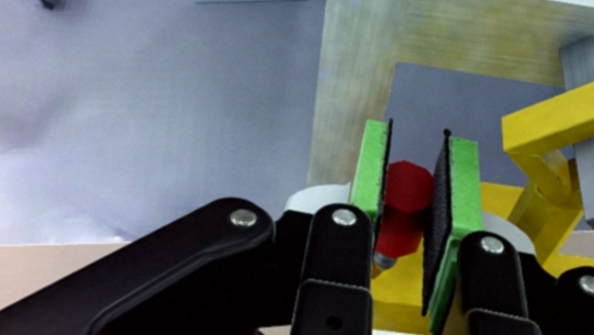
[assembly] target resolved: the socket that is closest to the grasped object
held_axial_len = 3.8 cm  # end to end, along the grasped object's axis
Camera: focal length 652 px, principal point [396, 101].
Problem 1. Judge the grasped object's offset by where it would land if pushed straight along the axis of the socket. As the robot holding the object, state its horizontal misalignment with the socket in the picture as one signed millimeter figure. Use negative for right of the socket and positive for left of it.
-4.0 mm
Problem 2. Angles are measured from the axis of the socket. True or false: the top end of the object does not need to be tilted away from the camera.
True
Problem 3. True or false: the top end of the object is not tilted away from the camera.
False
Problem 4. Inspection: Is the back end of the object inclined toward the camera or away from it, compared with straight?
The back end is inclined 4.4° away from the camera.
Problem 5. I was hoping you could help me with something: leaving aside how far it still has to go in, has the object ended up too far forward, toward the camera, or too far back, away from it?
forward
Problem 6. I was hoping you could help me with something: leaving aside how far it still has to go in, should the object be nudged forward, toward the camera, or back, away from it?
back
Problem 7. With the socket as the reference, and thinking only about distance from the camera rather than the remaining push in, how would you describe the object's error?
Closer to the camera than the target
